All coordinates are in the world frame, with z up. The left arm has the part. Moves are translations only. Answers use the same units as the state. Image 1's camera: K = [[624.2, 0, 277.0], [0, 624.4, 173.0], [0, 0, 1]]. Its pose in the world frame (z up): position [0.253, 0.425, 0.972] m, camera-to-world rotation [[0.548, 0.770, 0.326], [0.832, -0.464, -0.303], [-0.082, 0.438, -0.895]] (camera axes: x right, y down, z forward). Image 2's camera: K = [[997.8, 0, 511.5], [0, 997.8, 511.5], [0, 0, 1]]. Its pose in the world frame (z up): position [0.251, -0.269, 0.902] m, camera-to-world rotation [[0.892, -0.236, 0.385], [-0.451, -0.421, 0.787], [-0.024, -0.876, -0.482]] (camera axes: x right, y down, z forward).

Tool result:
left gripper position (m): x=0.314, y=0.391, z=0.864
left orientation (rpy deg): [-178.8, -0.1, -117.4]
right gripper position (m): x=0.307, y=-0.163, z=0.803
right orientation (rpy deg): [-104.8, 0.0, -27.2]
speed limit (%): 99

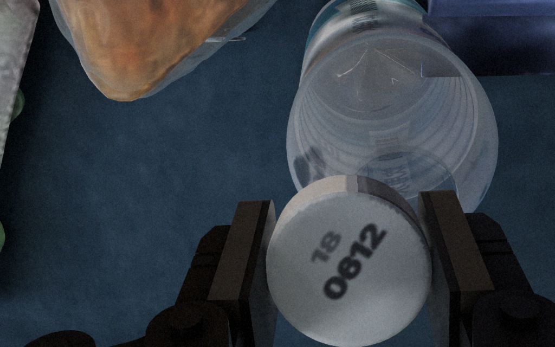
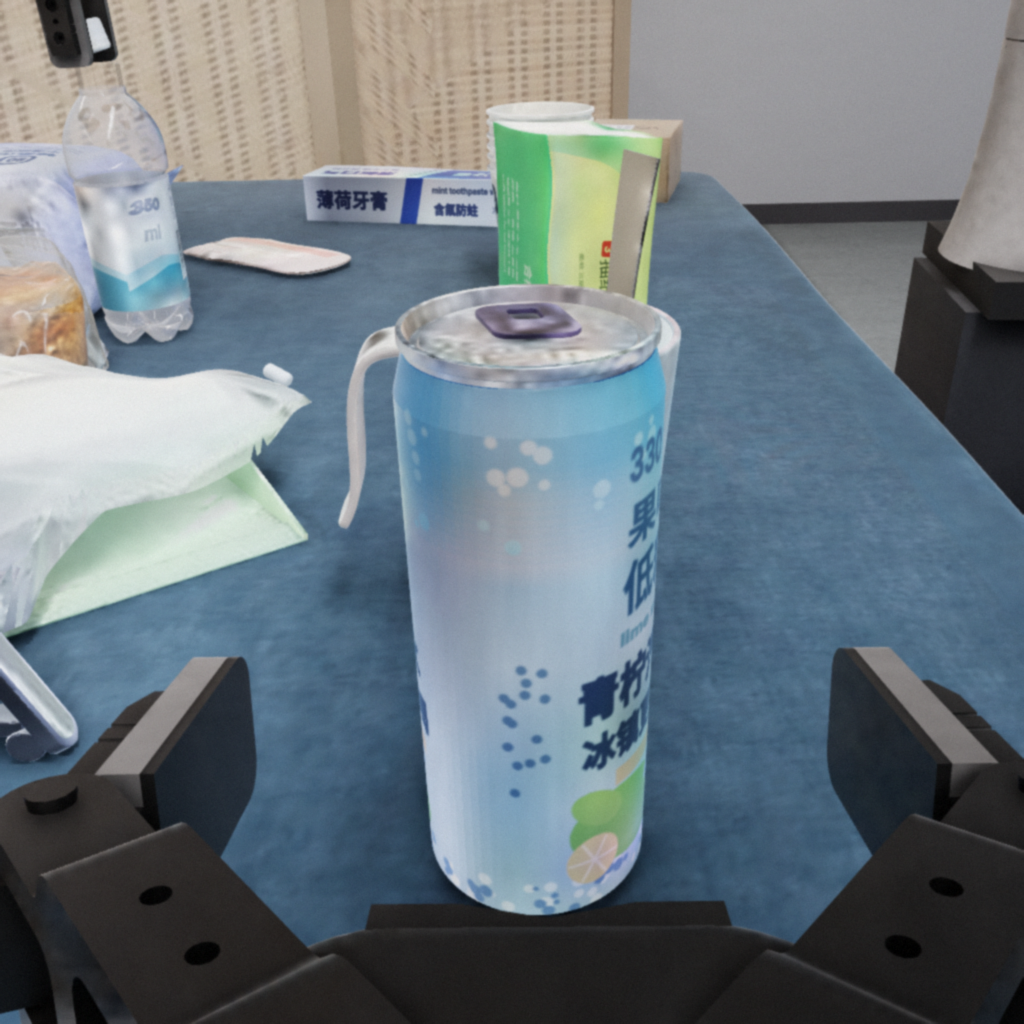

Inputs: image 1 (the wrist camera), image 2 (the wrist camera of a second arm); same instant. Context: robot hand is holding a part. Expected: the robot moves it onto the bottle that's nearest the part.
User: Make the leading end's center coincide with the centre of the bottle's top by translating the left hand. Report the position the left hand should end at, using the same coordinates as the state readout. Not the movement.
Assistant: x=0.321, y=0.402, z=0.858
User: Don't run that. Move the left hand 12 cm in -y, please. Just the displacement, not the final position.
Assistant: x=0.000, y=-0.120, z=0.000
